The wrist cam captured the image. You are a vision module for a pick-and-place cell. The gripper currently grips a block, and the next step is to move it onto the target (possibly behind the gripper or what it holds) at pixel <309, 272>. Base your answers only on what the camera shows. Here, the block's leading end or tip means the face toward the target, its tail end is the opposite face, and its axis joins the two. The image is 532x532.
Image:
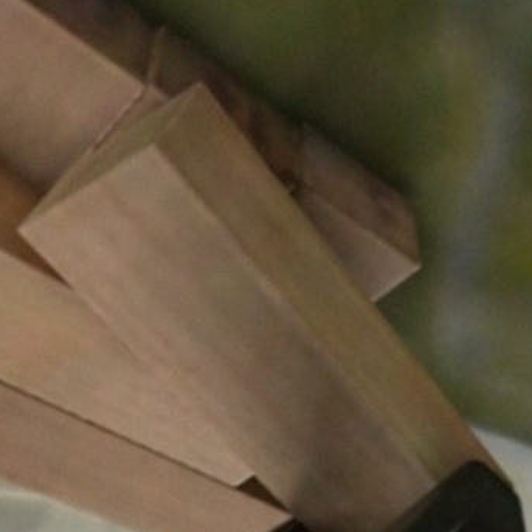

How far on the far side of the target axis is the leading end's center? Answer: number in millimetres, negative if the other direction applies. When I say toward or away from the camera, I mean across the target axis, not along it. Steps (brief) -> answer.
Leading end at (310, 338), target at (309, 272)
Gap along the axis ≈ 15.7 mm
Pushed straight on, it lands at (310, 261)
Its miss has a component of 10.8 px closer to the camera
Scale that way ≈ 4.81 px/mm
Offset = 10.8 / 4.81 = 2.2 mm
Final answer: -2.2

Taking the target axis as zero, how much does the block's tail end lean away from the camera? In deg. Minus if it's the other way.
-5

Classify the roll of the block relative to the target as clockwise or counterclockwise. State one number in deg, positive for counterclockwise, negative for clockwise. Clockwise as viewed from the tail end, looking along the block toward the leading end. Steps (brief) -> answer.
Across its leading end, its midline runs from (132, 124) to (448, 502)
Matched to the target, that would run from (101, 151) to (482, 491)
So it's rolled about 10° clockwise
Final answer: -10
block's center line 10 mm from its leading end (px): (291, 387)
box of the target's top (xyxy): [195, 179, 424, 348]
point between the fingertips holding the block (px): (410, 497)
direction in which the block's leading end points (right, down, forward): [0.25, -0.67, 0.70]
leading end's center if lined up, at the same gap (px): (309, 348)
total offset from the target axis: 2.3 mm
